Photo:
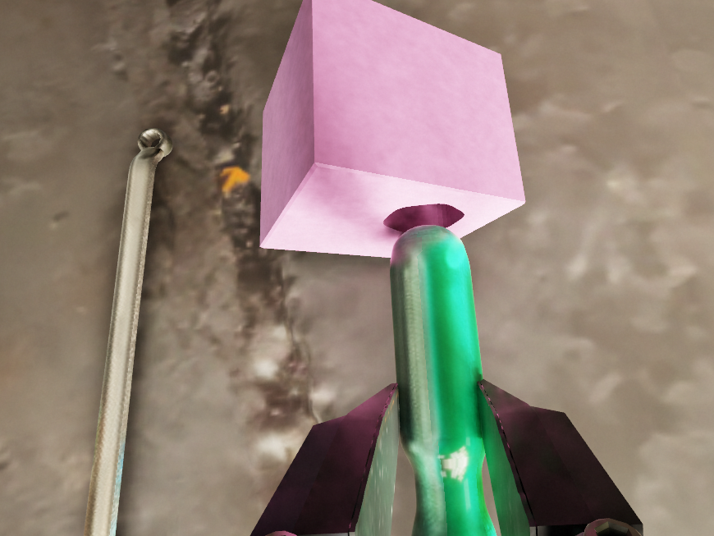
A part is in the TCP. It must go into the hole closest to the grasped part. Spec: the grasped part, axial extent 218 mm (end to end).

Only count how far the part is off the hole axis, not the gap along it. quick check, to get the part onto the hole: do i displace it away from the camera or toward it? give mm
toward the camera, 2.1 mm
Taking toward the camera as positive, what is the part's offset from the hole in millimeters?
-2.1 mm
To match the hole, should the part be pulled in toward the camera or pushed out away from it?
Pulled in
